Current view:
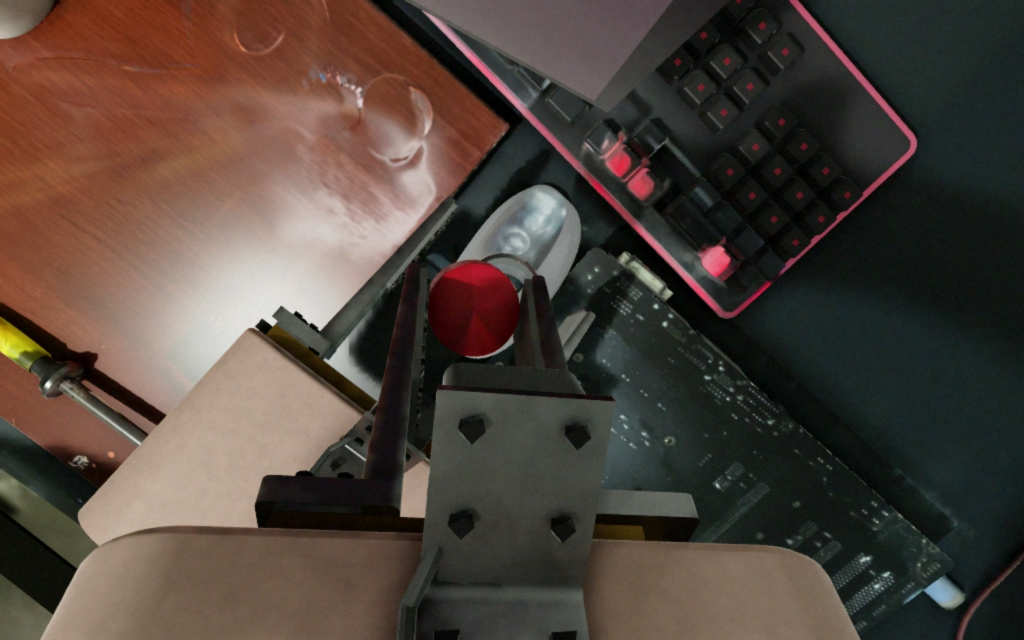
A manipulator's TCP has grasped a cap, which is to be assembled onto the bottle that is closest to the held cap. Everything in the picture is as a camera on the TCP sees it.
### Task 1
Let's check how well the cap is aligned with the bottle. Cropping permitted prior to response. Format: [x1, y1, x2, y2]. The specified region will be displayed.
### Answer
[360, 160, 580, 380]
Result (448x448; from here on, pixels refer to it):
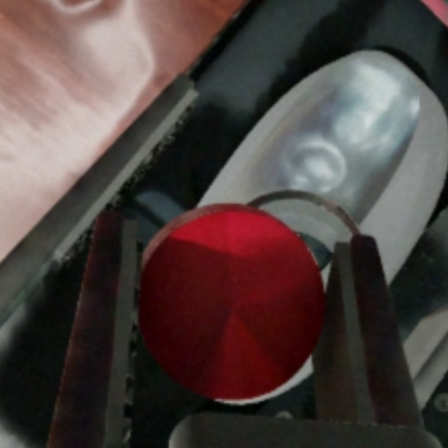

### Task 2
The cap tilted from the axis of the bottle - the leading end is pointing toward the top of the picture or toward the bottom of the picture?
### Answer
down

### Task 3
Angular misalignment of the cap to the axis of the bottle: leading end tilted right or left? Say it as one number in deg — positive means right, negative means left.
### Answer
-8

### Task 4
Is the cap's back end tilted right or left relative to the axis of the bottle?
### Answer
right
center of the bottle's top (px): [287, 285]
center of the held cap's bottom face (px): [226, 293]
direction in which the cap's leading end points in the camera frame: [-0.12, -0.14, 0.98]
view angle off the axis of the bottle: 11 degrees

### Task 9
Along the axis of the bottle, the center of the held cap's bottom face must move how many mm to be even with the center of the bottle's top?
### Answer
Can't tell exactly when looking along the axis: roughly 0 to 10 mm. A look from the side would help.
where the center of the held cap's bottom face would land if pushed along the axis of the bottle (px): [228, 288]
